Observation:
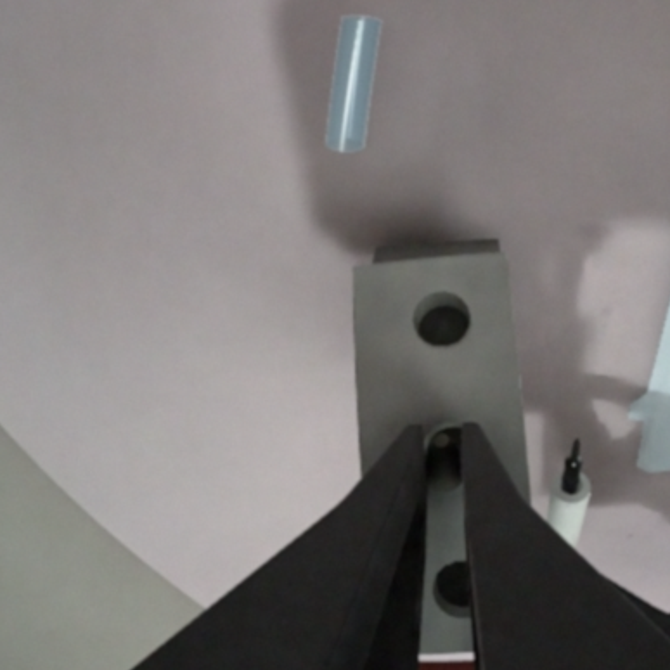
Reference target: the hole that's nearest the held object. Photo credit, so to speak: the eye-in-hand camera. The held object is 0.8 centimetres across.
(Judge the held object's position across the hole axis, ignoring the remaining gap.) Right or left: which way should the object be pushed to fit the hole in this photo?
It should be pushed to the right.

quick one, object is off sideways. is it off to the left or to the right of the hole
to the left

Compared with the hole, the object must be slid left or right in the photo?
Right

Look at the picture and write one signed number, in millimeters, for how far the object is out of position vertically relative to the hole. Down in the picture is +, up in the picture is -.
+4.8 mm

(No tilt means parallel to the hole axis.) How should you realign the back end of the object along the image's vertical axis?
Tilt it down

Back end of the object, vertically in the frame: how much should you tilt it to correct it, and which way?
23°, down

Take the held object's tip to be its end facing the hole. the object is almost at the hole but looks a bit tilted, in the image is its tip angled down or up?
its tip is angled down.
